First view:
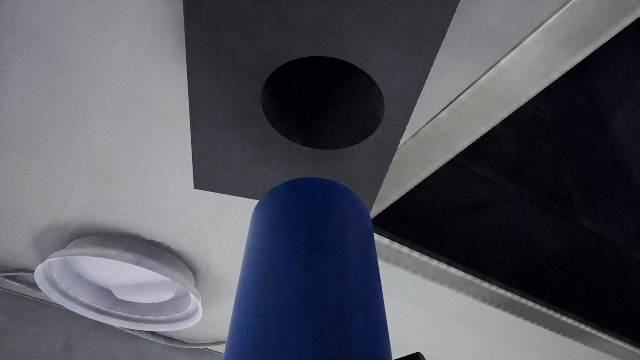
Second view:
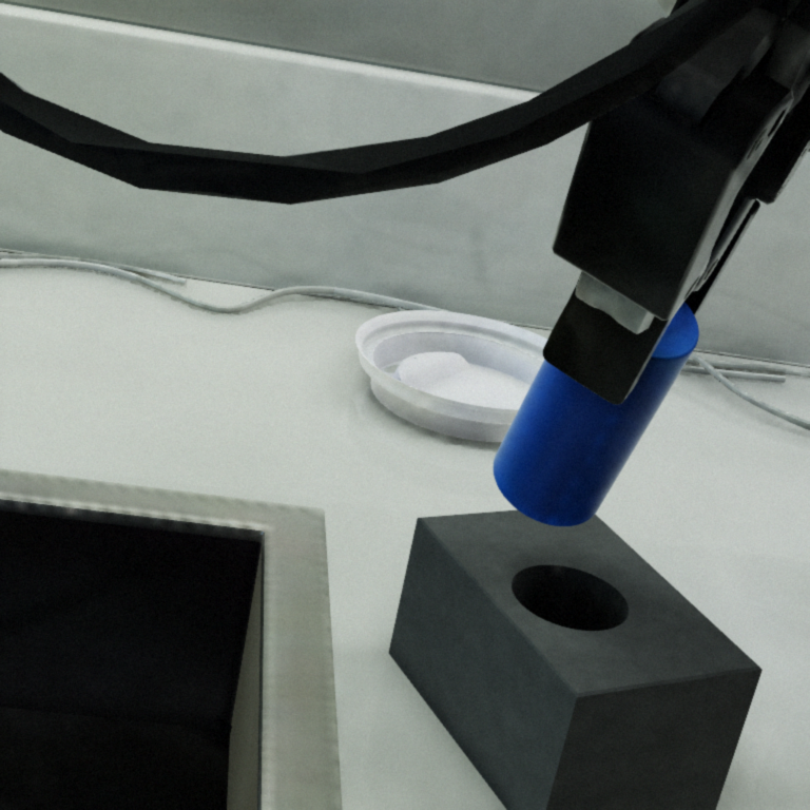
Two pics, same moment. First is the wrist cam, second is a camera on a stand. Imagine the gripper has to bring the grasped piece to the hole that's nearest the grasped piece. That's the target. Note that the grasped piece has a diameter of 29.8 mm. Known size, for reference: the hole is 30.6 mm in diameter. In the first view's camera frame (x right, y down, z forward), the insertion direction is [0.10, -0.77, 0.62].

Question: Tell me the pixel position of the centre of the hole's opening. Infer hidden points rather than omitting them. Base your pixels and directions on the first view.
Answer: (322,107)
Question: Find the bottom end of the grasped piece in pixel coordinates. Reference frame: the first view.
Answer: (310,228)
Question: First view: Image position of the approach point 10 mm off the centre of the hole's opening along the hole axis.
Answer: (317,136)
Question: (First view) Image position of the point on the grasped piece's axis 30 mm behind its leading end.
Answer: (309,320)
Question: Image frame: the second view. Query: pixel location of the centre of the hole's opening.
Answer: (570,596)
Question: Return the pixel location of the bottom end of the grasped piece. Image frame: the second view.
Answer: (546,482)
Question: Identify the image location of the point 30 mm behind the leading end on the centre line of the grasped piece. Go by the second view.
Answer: (590,403)
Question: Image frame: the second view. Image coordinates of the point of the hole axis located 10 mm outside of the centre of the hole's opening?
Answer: (579,563)
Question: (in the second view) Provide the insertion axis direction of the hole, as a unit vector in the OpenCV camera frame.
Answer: [-0.18, 0.90, 0.40]
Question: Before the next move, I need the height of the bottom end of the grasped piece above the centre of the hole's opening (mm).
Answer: 24 mm
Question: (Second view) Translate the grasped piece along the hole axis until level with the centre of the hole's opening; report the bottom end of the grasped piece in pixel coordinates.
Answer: (526,561)
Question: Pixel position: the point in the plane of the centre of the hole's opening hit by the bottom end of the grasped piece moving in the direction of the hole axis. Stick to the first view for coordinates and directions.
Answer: (320,155)
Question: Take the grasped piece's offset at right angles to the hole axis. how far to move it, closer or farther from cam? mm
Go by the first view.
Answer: closer, 18 mm
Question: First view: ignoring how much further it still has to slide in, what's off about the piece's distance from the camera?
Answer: it's too far
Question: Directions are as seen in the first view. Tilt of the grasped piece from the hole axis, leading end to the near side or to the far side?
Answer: far side
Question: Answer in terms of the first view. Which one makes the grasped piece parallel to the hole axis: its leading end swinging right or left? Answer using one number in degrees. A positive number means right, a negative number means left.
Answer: 3.7
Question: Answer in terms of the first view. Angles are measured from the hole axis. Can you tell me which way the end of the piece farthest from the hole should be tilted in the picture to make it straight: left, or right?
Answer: Left
